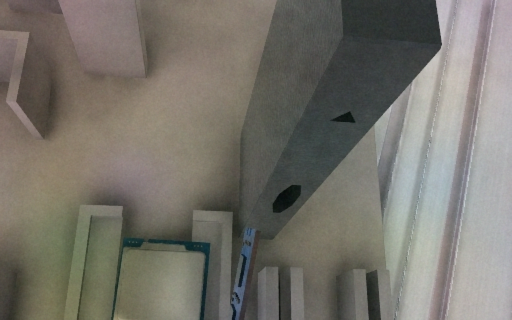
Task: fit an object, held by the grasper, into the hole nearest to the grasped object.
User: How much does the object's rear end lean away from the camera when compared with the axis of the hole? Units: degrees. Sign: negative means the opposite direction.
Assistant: 12.4
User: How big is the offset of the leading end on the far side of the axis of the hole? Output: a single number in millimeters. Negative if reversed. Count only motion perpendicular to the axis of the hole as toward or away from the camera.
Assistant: -13.7
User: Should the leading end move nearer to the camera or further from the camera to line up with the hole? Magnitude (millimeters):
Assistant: Further, 13.7 mm
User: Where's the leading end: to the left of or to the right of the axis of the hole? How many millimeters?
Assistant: Left, 10.3 mm
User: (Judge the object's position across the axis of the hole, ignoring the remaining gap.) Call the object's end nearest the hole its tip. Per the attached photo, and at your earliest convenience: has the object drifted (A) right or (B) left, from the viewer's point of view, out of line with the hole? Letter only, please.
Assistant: B
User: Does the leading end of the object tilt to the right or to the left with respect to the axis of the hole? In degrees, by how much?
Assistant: Right, 10.5°
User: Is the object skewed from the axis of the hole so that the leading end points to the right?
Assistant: Yes
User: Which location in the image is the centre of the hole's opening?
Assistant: (285, 200)
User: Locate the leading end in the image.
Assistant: (252, 228)
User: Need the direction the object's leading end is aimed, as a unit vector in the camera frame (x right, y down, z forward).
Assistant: [0.19, -0.97, 0.13]
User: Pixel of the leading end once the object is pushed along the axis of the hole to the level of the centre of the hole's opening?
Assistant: (252, 187)
